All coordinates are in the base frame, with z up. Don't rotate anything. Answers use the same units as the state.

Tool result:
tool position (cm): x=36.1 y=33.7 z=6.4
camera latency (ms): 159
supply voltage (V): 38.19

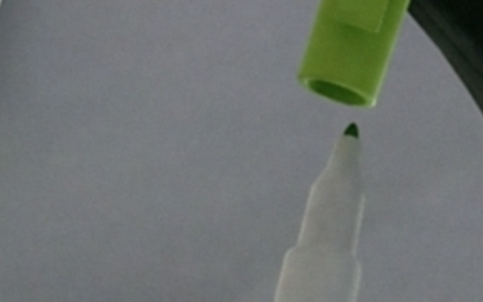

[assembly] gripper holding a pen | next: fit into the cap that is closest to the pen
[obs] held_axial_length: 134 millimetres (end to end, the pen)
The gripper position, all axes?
x=36.1 y=33.7 z=6.4
